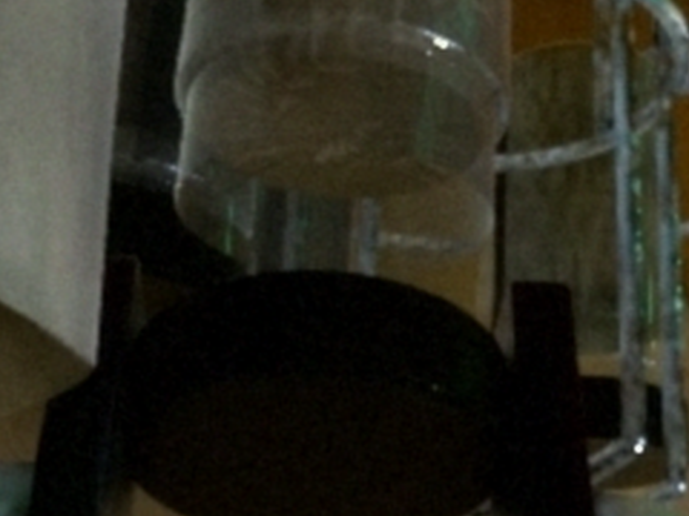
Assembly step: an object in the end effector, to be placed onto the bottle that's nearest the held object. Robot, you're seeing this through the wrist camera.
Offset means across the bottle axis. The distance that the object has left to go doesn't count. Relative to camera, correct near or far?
Near
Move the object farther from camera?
No
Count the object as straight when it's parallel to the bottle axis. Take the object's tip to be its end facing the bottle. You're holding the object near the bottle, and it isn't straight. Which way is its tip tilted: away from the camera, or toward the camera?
away
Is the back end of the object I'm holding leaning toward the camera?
Yes.
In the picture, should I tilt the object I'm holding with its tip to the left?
No
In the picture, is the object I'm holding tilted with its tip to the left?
Yes
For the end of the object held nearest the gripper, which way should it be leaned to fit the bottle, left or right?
left
